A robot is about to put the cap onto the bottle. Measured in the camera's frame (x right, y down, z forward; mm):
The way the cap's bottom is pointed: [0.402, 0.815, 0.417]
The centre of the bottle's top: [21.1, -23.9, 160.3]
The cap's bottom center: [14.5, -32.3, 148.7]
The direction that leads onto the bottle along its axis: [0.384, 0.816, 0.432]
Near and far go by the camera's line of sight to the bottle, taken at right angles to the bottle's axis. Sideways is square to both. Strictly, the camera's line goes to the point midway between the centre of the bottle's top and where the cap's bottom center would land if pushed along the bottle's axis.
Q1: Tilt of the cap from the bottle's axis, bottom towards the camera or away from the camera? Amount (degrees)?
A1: towards, 1 deg
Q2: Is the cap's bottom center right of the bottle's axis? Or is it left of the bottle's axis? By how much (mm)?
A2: left, 1.3 mm
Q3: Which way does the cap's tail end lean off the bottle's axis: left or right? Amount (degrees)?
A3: left, 1 deg
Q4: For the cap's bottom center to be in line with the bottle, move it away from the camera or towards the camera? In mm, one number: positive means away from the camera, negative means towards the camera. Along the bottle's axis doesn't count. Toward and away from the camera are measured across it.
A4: 6.3
